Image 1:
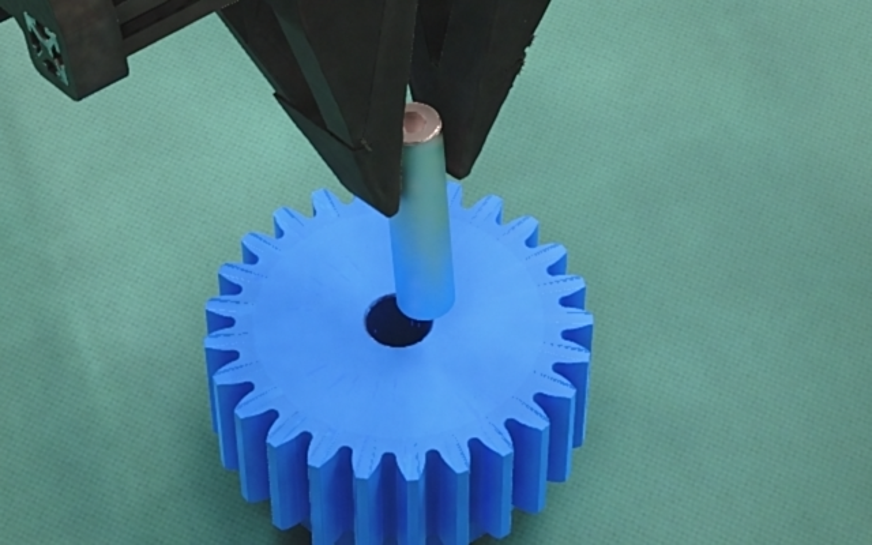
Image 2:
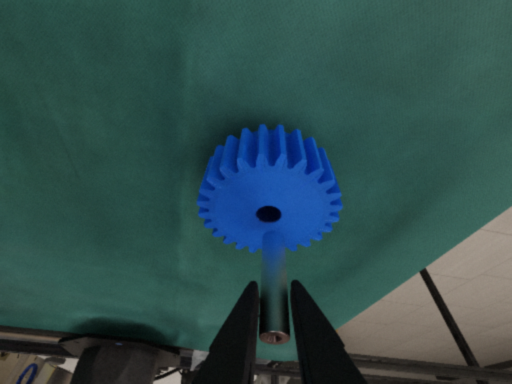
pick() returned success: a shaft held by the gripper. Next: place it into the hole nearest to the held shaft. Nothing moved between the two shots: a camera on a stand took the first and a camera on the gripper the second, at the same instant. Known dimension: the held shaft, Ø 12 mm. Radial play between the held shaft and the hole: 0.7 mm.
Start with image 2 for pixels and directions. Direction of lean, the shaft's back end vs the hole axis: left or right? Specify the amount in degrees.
left, 1 deg
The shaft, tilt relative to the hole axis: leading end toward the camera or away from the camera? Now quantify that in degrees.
away, 5 deg
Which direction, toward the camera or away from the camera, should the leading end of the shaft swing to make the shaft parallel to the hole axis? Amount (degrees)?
toward, 5 deg
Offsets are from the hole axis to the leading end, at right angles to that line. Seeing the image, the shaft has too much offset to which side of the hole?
The right
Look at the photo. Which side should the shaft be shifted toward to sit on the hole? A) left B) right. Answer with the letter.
A
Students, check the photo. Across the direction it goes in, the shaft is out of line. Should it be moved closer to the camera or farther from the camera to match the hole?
Closer
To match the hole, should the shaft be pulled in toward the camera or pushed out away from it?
Pulled in
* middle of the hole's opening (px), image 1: (398, 320)
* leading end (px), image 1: (426, 299)
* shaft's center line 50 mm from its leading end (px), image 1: (410, 122)
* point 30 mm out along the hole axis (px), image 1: (397, 226)
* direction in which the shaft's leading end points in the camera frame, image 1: [0.06, 0.68, 0.73]
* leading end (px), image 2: (273, 237)
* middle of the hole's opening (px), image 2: (268, 214)
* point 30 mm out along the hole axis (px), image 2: (268, 262)
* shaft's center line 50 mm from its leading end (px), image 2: (274, 338)
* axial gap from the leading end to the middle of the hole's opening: 11 mm
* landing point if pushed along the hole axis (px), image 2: (273, 222)
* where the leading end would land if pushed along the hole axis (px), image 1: (426, 333)
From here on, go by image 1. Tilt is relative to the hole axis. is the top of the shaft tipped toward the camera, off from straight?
no
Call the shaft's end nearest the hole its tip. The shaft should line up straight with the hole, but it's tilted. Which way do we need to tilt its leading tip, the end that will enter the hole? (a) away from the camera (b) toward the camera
a
